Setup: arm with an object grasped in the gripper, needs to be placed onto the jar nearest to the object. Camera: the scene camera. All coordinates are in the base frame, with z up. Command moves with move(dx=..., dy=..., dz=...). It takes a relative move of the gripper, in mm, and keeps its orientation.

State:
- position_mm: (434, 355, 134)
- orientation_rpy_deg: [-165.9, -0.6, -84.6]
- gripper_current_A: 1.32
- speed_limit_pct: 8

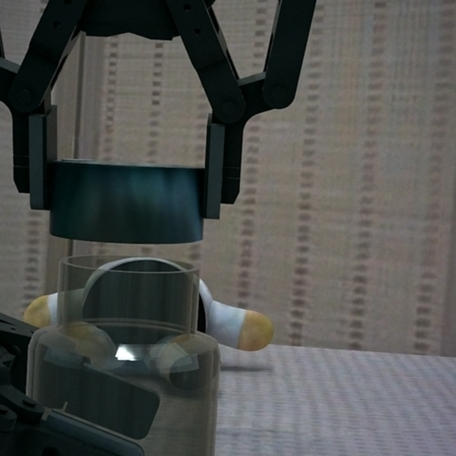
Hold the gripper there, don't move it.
move(dx=0, dy=0, dz=0)
